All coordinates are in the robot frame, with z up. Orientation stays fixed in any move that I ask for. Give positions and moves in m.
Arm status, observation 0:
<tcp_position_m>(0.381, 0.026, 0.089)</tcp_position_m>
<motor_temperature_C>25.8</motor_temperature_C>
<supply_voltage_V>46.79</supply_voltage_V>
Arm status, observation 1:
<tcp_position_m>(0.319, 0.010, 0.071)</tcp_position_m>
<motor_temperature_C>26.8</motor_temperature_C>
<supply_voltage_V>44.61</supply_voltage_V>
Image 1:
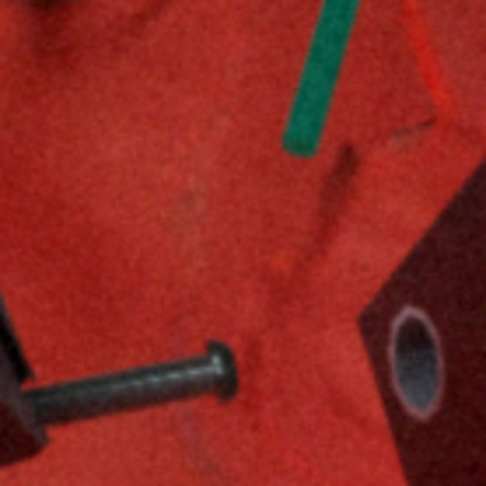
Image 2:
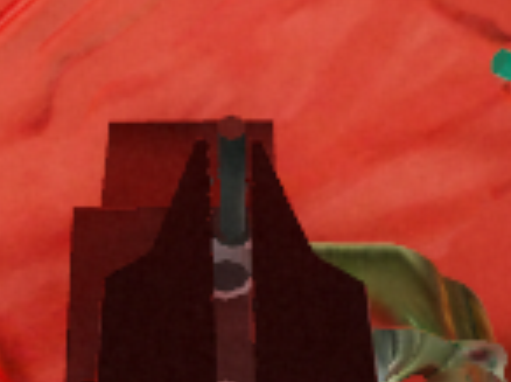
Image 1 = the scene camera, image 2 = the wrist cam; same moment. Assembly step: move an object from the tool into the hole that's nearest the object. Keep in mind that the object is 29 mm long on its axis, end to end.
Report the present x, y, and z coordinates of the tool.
(0.319, 0.010, 0.071)

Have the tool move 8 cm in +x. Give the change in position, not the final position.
(0.080, 0.000, 0.000)
